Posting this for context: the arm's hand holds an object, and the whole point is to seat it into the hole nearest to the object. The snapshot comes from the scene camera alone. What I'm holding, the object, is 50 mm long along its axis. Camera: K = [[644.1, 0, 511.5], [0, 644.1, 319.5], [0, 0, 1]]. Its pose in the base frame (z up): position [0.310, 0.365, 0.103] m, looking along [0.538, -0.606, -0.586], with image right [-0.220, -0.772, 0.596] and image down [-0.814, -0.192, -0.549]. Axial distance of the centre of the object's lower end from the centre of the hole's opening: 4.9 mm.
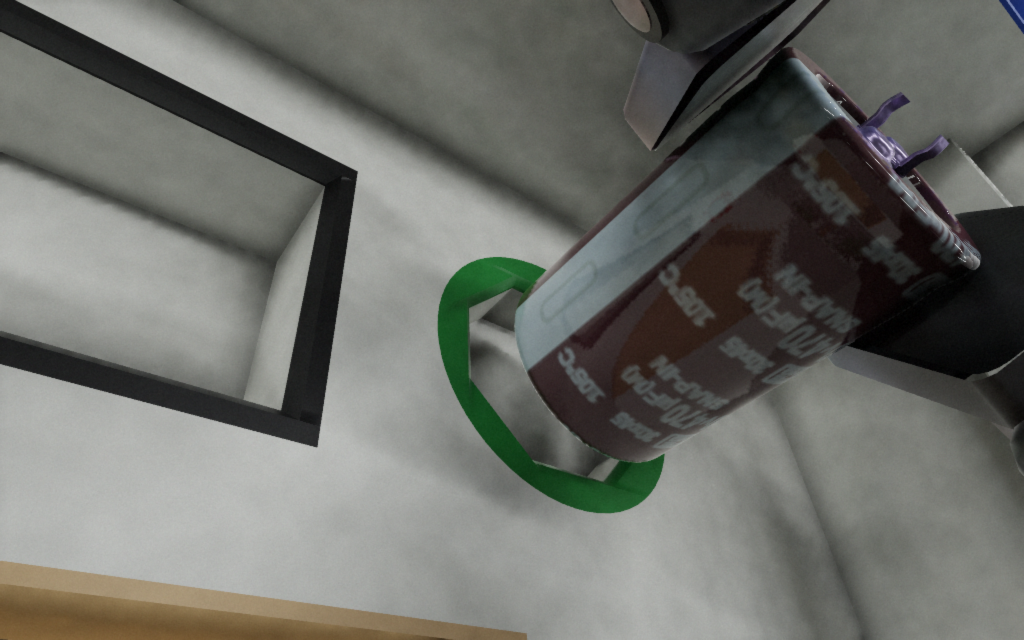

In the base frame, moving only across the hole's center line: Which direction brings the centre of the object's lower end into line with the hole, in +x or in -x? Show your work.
Move down in the image ≈ -2.6 mm, along [-0.84, -0.54, 0.00]
Move away from the camera ≈ 0.4 mm, along [0.54, -0.84, 0.00]
x: -2.6 × -0.84 + 0.4 × 0.54 = 2.4 mm
So: +x

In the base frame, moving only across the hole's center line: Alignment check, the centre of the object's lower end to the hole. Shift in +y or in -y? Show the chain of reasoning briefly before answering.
Move down in the image ≈ -2.6 mm, along [-0.84, -0.54, 0.00]
Move away from the camera ≈ 0.4 mm, along [0.54, -0.84, 0.00]
y: -2.6 × -0.54 + 0.4 × -0.84 = 1.1 mm
So: +y

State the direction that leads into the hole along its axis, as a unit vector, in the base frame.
[0.00, 0.00, -1.00]

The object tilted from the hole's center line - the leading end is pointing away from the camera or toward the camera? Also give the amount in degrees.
toward, 1 degree

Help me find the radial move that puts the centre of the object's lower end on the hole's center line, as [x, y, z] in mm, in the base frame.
[2.4, 1.0, 0.0]

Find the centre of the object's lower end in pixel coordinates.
(591, 370)

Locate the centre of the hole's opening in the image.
(560, 372)

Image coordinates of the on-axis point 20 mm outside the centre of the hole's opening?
(656, 297)

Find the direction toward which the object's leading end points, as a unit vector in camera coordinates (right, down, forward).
[-0.60, 0.55, 0.57]

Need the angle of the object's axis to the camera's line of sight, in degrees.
58 degrees

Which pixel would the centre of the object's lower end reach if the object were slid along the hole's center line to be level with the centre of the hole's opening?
(570, 386)
